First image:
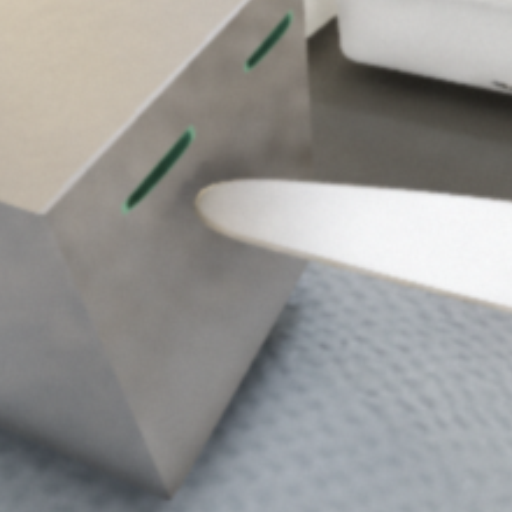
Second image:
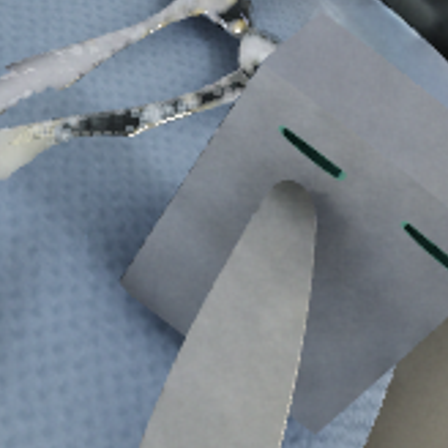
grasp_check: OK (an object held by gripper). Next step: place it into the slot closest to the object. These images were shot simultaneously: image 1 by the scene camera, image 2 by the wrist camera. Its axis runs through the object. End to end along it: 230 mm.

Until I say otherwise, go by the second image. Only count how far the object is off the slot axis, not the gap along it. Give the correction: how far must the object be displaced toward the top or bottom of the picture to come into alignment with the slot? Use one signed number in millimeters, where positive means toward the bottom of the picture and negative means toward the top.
-5.3 mm
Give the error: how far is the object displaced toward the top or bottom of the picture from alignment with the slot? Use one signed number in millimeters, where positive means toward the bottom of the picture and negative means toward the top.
+5.3 mm
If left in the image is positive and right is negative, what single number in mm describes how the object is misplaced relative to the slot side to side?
+1.2 mm
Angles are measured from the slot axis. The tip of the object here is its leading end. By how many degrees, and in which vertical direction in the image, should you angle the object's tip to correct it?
9° down
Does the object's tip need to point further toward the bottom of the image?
Yes
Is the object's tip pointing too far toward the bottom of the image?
No
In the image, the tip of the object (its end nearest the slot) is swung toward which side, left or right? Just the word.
left
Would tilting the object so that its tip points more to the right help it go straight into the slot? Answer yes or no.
yes
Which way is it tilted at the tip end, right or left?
left
